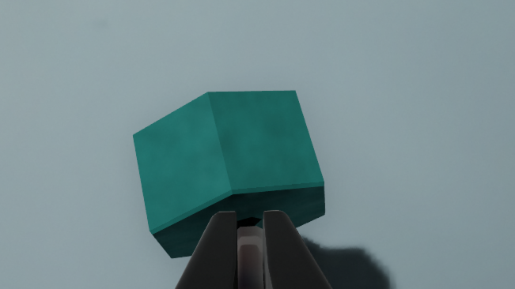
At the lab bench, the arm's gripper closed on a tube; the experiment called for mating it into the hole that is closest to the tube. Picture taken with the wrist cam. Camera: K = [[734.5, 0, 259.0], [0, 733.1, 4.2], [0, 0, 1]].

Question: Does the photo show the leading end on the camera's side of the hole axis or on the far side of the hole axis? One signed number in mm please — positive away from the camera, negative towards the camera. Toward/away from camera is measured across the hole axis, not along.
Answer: -3.2
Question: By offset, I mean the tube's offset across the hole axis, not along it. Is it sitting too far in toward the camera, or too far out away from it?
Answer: Too far in toward the camera
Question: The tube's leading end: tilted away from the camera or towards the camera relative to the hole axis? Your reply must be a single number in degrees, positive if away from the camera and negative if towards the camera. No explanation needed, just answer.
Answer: 6
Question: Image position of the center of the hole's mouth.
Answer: [243, 224]
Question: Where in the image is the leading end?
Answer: [249, 231]
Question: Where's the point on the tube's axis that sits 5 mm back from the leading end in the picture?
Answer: [250, 264]
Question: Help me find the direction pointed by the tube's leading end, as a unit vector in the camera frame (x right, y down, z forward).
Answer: [-0.02, -0.78, 0.62]
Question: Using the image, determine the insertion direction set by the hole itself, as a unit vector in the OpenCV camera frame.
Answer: [-0.25, -0.81, 0.53]
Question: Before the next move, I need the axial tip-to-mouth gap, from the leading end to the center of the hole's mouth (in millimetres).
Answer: 2.3
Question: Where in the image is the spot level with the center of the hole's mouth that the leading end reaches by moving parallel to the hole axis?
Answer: [246, 217]
